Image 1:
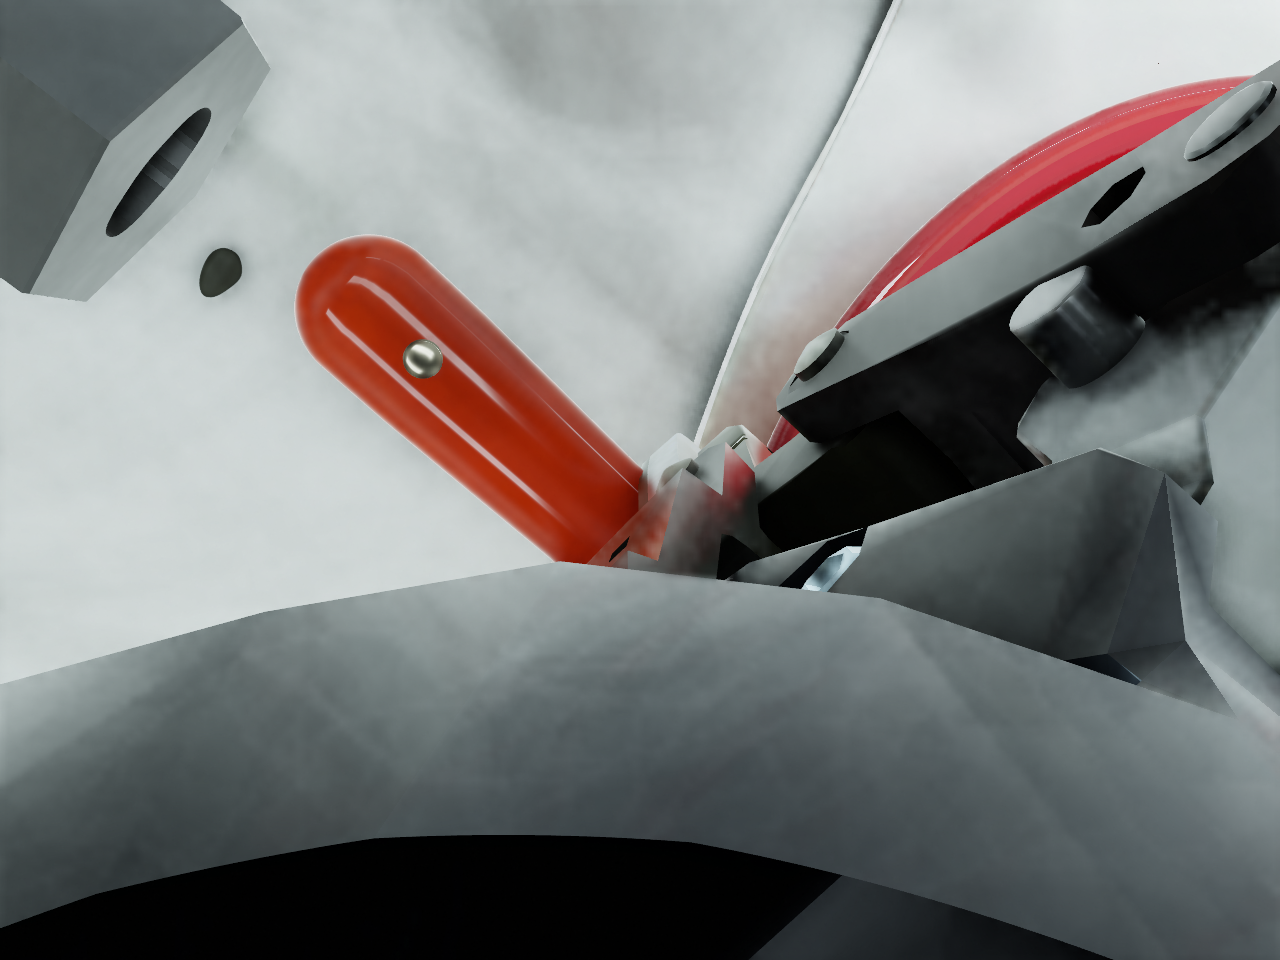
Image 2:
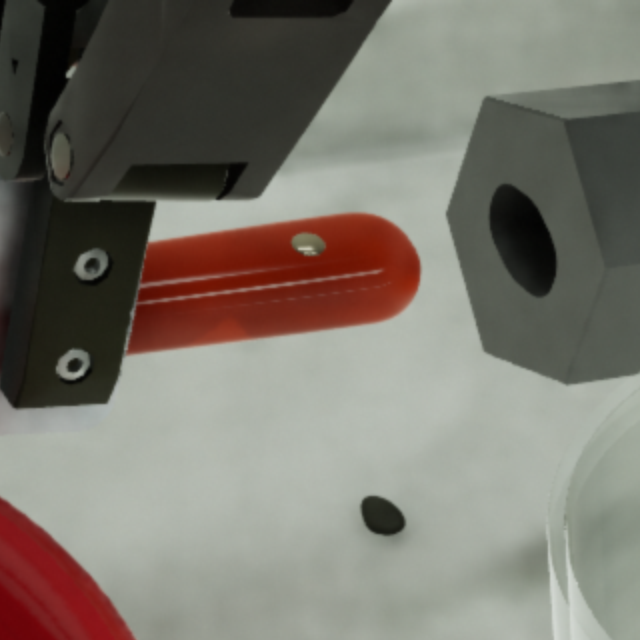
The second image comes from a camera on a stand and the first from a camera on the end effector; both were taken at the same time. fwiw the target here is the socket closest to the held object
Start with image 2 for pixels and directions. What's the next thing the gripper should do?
Swing the held object's back end 7 degrees toward the camera, pivoting on its leading end. Move the held object 0.8 mm up in the image and 3.6 mm away from the camera. Then push it straight in.
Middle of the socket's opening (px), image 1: [159, 172]
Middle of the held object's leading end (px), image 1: [313, 258]
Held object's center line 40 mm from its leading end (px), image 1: [563, 483]
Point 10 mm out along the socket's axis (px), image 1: [232, 229]
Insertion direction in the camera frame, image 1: [-0.77, -0.61, -0.19]
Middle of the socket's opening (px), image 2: [522, 240]
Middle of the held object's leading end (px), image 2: [415, 259]
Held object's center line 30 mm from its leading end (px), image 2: [207, 290]
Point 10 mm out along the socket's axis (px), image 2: [460, 248]
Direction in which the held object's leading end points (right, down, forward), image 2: [0.90, -0.15, 0.40]
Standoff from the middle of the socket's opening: 19.4 mm
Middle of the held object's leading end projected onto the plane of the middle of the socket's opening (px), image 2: [536, 244]
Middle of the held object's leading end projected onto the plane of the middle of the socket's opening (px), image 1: [172, 148]
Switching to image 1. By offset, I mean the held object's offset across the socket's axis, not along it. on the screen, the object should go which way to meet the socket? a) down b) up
a
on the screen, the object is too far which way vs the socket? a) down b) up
b
